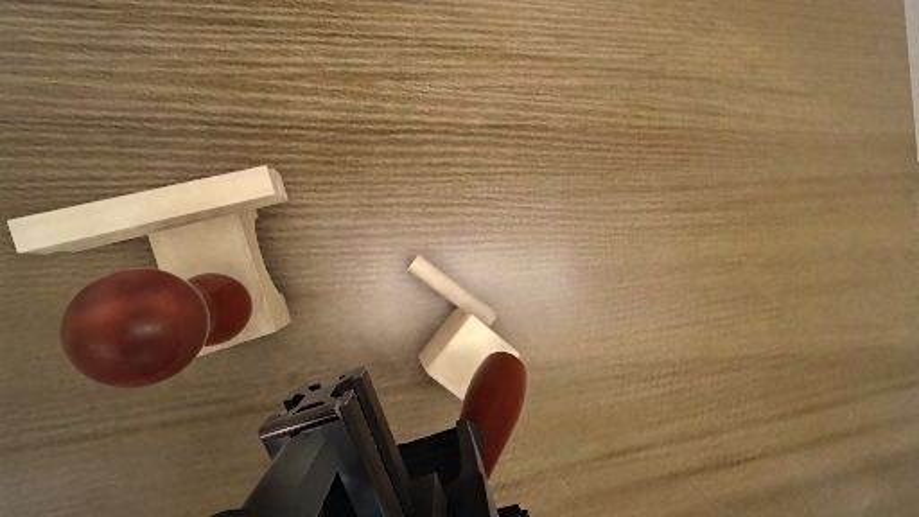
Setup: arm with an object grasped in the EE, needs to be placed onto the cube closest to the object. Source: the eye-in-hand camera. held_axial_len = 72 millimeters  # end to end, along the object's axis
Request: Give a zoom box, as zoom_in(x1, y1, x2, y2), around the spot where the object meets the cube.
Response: zoom_in(330, 210, 580, 460)
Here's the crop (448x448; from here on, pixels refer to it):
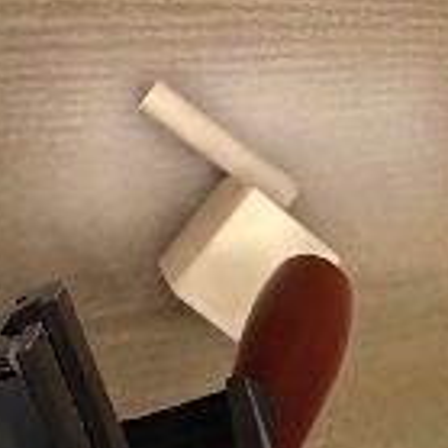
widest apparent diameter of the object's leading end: 87 px
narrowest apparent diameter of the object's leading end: 71 px
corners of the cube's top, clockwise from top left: [254, 185], [344, 260], [267, 365], [172, 291]
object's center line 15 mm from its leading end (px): [296, 334]
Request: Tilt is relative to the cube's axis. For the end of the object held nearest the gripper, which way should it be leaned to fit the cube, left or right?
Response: right
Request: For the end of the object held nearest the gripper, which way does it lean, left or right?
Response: left
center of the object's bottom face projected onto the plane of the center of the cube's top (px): [283, 268]
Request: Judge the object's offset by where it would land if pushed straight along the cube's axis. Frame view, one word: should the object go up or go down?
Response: down
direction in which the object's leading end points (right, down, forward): [0.30, -0.27, 0.92]
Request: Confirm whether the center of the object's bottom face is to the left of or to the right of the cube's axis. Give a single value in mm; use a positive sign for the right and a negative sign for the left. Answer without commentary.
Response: 5.4
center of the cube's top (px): [260, 275]
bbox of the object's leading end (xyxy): [270, 251, 354, 327]
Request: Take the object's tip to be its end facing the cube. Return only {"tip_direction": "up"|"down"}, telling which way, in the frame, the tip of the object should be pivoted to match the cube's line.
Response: {"tip_direction": "down"}
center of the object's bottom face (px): [311, 290]
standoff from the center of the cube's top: 19.4 mm
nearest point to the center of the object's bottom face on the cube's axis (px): [286, 298]
